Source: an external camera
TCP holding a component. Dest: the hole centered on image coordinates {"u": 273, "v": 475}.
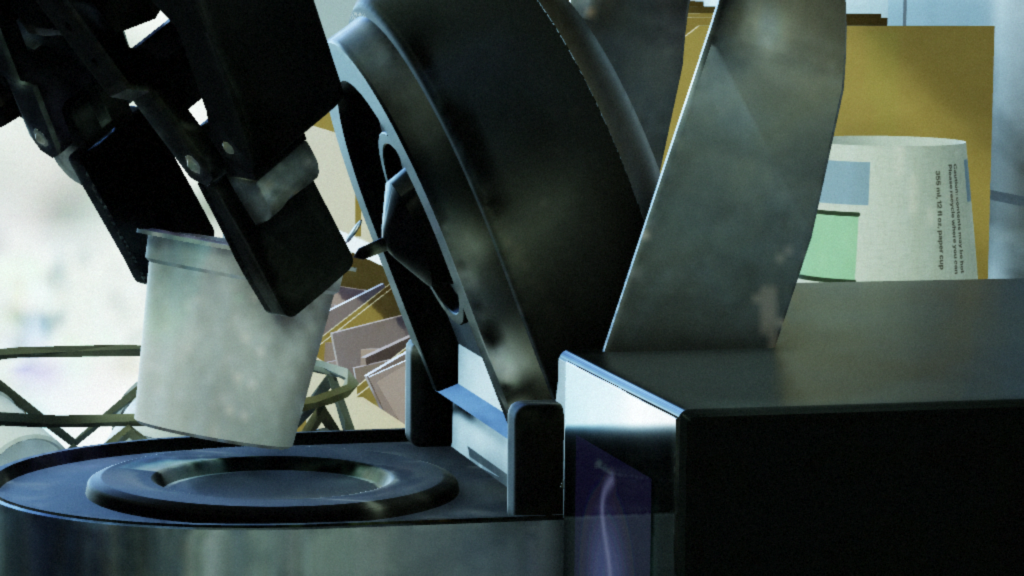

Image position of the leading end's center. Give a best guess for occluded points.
(213, 435)
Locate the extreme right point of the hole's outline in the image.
(393, 474)
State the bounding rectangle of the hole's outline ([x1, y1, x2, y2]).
[154, 455, 392, 497]
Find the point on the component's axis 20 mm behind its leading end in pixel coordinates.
(228, 349)
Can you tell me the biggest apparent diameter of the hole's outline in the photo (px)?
238
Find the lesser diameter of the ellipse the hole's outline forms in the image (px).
42
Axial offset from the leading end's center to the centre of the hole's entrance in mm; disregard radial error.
8 mm
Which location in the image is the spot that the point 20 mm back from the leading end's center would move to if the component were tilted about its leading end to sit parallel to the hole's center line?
(212, 349)
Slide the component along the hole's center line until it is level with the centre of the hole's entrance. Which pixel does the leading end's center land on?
(213, 471)
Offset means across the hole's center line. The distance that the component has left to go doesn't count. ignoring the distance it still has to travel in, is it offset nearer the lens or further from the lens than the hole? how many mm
further from the lens, 6 mm
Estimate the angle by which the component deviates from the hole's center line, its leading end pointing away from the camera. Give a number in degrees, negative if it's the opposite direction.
-5.4
